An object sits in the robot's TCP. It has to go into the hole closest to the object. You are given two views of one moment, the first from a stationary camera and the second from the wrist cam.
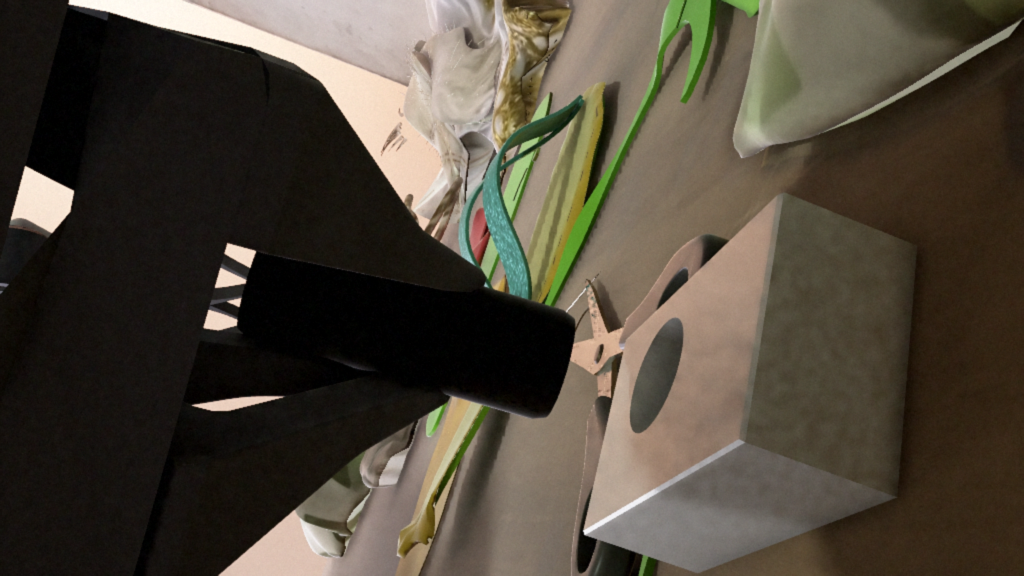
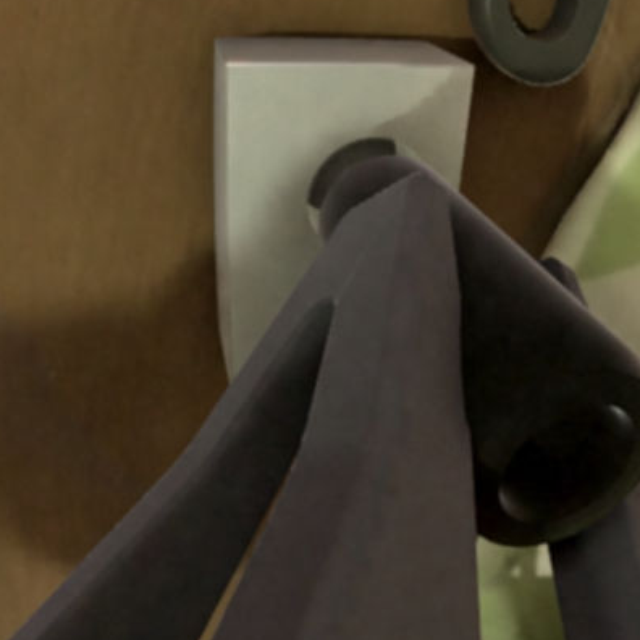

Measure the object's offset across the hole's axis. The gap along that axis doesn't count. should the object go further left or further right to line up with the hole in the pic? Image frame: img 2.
further right
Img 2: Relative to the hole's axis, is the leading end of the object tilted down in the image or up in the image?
down
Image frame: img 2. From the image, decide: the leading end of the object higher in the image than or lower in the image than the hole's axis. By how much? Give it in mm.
4.2 mm higher
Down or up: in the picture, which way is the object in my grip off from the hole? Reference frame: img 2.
up
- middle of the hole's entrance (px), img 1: (655, 375)
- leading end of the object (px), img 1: (558, 367)
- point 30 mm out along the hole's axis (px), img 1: (496, 316)
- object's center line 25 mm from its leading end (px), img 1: (420, 327)
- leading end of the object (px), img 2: (382, 217)
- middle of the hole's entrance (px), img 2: (369, 197)
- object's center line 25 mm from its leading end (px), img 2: (442, 297)
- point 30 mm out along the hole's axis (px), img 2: (435, 286)
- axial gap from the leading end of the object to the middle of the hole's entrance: 16.3 mm
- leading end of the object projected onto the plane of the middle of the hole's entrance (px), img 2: (353, 176)
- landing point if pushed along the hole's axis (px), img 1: (643, 398)
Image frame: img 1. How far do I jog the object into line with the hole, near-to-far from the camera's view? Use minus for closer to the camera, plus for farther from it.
-2.2 mm
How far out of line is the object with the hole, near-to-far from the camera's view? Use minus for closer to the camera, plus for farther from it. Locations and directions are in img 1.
+2.2 mm
